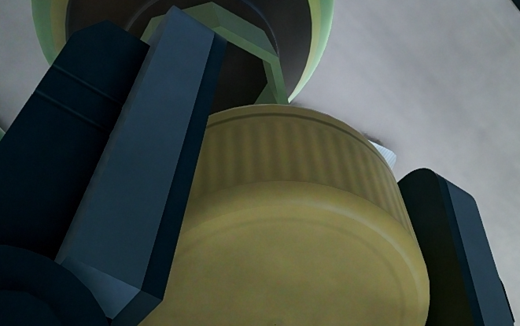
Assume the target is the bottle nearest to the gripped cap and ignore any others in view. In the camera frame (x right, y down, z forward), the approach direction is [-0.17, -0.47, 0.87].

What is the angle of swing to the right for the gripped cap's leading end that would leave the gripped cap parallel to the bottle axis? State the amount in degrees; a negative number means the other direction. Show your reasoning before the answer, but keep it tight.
Leading end at [265, 221]
10 mm back along its center line: [271, 279]
If it were straight, that would be at [282, 278]
The difference has a component of 10.6 px to the left
At about 9.62 px/mm, that's 10.6 / 9.62 = 1.1 mm
Its rear end leans asin(1.1 / 10) = 6° that way, so its leading end points to the right
So: -6

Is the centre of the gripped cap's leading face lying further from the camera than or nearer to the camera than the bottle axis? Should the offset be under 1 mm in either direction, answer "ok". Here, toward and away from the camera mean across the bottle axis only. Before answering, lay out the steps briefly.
Leading end at [265, 221], bottle at [209, 109]
Gap along the axis ≈ 27.2 mm
Pushed straight on, it lands at [234, 119]
Its miss has a component of 16.8 px further from the camera
Scale that way ≈ 5.74 px/mm
Offset = 16.8 / 5.74 = 2.9 mm
So: Further

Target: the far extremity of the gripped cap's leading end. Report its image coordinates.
[288, 317]

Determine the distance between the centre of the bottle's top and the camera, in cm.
9.4 cm

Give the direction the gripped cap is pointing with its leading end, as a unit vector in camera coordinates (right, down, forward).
[-0.06, -0.47, 0.88]

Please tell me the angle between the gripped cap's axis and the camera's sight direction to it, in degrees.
36

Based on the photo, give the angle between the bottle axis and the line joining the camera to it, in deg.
26

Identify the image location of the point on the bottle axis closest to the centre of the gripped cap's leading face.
[232, 209]

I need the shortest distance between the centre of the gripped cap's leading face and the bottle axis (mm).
4.5
